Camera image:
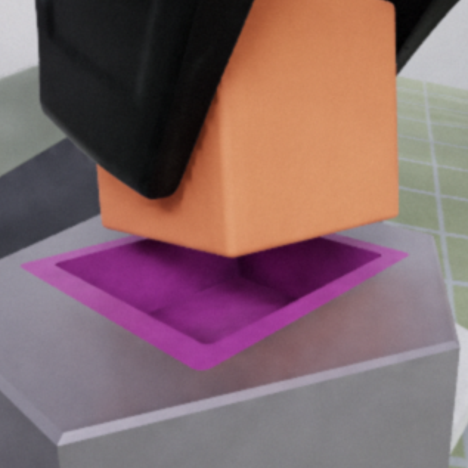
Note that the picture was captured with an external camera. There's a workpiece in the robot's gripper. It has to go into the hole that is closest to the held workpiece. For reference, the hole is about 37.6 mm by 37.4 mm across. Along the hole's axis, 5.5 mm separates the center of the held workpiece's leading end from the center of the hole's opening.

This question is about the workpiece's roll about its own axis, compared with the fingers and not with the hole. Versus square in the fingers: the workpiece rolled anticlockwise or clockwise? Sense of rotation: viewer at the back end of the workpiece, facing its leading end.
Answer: Clockwise

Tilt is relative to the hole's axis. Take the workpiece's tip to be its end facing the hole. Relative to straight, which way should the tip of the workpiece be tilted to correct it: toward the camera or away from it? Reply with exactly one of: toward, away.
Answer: away

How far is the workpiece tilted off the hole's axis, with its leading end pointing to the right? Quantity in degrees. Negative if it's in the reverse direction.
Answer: 1.8

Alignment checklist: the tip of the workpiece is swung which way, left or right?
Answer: right

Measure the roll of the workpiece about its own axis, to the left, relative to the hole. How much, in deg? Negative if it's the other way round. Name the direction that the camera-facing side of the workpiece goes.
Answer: 4.4

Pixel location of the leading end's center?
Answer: (254, 223)

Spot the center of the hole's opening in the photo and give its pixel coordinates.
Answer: (227, 259)

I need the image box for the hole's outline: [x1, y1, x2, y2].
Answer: [52, 214, 384, 346]

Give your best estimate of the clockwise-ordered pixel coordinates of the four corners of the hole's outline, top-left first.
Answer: (52, 263), (237, 214), (384, 254), (208, 346)

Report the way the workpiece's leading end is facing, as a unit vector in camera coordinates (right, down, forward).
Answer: [0.02, 0.99, 0.11]

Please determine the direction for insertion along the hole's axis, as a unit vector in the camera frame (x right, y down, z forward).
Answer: [-0.04, 0.97, 0.23]

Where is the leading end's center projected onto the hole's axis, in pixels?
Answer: (226, 227)

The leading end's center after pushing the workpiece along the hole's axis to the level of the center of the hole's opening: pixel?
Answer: (255, 254)

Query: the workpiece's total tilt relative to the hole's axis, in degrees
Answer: 7.8
